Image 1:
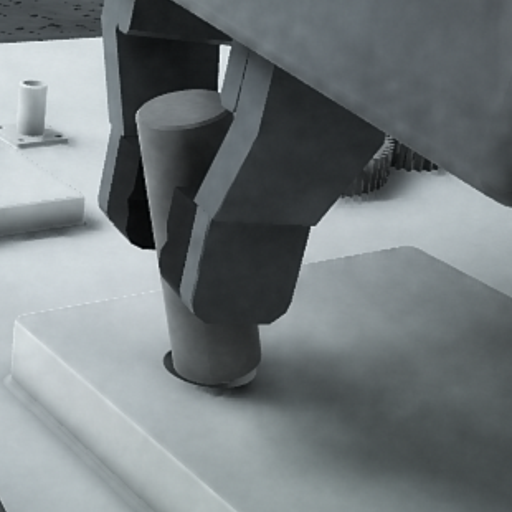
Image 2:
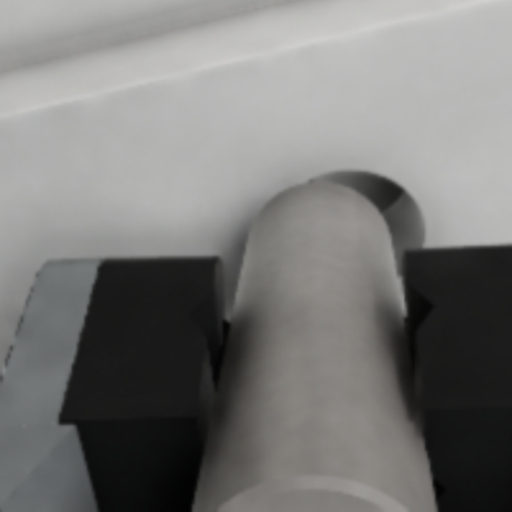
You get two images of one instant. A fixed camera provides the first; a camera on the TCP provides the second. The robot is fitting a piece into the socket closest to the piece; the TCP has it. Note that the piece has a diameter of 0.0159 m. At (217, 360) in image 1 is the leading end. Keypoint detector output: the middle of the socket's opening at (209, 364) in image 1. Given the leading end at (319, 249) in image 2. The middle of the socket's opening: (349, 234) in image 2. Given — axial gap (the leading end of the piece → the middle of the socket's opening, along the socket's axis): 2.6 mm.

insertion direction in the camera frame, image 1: [-0.09, 0.92, 0.38]
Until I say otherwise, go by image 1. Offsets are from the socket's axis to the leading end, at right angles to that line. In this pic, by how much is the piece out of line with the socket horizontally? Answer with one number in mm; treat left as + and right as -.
-1 mm
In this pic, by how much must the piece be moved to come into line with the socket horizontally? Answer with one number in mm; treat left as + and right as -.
+1 mm
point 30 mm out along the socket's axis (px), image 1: (229, 212)
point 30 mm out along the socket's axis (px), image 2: (362, 461)
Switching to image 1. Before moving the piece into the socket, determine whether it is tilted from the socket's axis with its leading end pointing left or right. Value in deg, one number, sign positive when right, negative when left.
+13
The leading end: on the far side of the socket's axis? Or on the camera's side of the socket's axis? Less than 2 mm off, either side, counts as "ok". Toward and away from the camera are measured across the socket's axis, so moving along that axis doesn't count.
camera's side
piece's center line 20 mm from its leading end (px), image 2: (317, 343)
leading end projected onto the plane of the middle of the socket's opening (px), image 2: (319, 234)
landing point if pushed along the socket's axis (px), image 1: (215, 373)
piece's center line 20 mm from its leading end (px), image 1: (204, 263)
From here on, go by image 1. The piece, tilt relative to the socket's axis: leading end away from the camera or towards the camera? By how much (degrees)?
7 degrees away
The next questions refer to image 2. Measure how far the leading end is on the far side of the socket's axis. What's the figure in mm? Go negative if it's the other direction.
0
